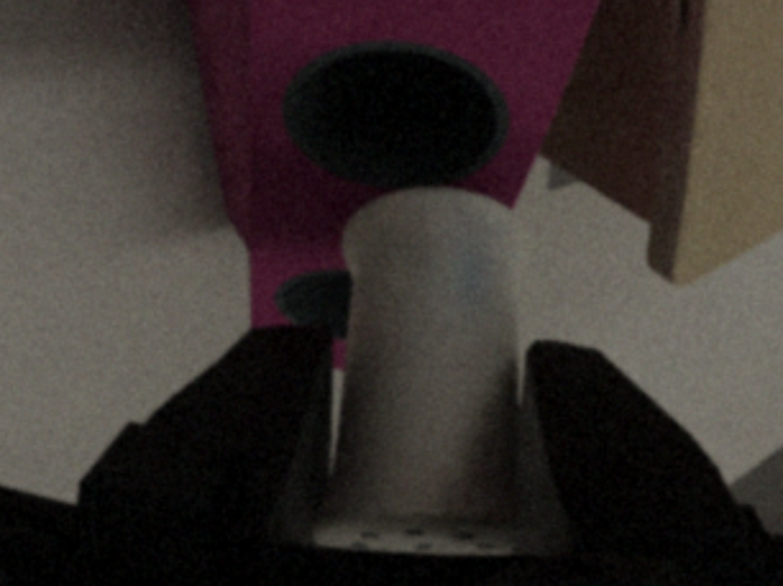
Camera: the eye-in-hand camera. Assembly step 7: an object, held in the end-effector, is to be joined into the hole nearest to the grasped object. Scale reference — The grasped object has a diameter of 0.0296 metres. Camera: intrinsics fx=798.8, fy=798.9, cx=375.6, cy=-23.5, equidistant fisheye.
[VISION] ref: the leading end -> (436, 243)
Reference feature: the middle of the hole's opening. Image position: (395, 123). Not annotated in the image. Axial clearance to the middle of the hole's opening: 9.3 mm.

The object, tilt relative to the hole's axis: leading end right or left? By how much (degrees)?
0 deg
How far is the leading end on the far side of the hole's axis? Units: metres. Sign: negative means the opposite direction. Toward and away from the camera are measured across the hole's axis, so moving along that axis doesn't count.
+0.0182
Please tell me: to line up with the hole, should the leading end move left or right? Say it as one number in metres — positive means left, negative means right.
+0.0075
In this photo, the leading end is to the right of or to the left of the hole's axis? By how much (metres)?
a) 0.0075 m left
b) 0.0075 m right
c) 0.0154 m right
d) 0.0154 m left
b
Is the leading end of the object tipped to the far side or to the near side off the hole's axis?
Far side
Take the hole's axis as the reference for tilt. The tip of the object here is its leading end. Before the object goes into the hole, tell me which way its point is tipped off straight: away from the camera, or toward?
Away
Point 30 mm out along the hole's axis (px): (378, 301)
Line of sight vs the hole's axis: 50 deg
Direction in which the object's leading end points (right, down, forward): [0.08, -0.58, 0.81]
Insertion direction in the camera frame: [0.08, -0.63, 0.77]
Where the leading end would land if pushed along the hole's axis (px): (438, 195)
